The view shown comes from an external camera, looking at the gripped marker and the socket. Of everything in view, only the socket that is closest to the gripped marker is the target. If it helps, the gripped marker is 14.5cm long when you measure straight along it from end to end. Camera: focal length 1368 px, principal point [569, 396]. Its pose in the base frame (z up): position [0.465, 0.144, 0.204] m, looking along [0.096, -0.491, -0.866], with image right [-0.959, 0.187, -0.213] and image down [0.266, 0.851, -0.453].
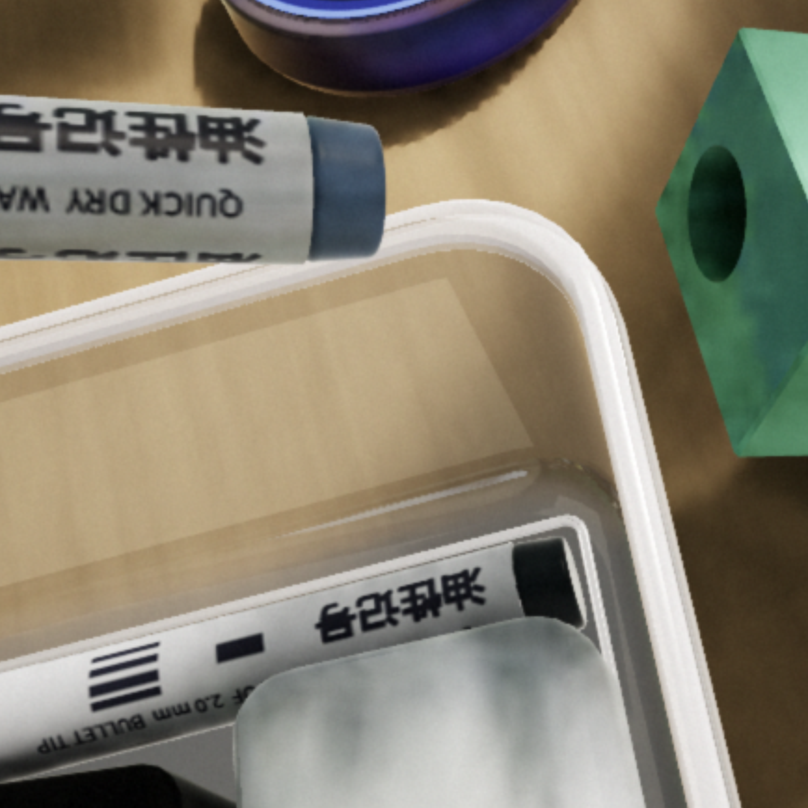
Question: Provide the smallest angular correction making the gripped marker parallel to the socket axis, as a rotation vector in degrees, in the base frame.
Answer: [0, -1, 0]
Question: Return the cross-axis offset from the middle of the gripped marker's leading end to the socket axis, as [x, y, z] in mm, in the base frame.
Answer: [1.8, -2.0, -3.1]
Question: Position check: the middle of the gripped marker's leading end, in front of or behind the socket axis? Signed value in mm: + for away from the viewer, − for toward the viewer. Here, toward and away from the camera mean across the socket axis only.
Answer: -4
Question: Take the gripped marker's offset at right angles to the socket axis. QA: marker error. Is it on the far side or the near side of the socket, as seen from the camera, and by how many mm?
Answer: Near side, 4 mm
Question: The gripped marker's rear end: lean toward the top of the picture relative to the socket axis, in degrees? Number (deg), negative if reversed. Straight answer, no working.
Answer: -1
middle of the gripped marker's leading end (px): [374, 191]
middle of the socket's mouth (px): [715, 213]
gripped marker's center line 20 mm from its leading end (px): [189, 185]
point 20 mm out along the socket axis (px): [566, 207]
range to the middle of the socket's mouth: 17.4 cm
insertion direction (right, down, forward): [0.94, -0.01, 0.35]
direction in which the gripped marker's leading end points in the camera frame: [0.94, -0.01, 0.33]
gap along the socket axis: 44 mm
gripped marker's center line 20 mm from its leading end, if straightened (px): [189, 183]
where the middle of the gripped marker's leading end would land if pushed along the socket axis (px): [730, 208]
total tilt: 1 degree
